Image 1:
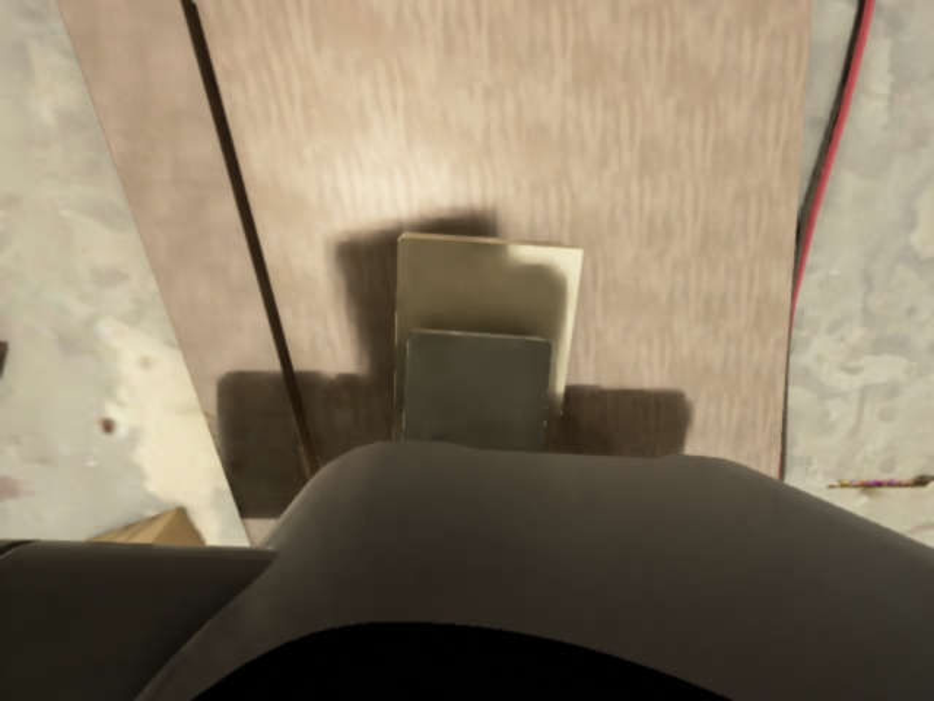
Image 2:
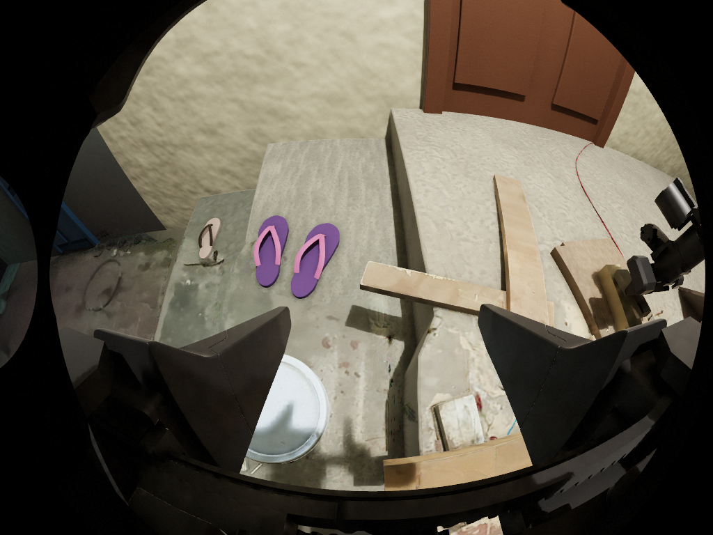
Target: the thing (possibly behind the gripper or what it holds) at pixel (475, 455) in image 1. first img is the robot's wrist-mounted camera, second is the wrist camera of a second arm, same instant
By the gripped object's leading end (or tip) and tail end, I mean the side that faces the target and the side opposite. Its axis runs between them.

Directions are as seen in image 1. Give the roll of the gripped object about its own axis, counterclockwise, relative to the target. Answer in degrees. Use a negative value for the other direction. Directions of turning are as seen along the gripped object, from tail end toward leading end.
-1
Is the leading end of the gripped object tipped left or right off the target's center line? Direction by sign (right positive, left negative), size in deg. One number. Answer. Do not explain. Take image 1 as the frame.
-2
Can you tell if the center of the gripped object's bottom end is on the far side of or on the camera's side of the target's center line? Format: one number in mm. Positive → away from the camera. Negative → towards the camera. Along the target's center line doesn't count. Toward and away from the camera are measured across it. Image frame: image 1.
6.3
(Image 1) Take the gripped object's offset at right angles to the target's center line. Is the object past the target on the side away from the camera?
Yes
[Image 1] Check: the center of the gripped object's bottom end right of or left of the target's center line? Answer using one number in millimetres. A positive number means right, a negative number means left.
-6.9
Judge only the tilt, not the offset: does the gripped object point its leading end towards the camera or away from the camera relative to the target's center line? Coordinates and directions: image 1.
Away
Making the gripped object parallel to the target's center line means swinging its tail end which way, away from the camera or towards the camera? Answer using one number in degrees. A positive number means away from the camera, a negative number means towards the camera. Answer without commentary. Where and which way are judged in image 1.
11
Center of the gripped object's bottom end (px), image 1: [463, 495]
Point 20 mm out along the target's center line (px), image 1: [482, 486]
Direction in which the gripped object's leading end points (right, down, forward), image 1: [-0.09, -0.10, 0.99]
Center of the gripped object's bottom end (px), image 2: [630, 295]
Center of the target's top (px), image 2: [625, 295]
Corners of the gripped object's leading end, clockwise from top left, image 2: [612, 275], [622, 274], [646, 316], [636, 319]
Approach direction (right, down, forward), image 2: [0.06, 0.54, 0.84]
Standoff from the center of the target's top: 13.6 mm
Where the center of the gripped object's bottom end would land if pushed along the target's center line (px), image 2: [625, 298]
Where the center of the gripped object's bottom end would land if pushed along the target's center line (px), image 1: [459, 473]
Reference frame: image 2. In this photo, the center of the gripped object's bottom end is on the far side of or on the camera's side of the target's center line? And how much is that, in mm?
7.0 mm to the camera's side
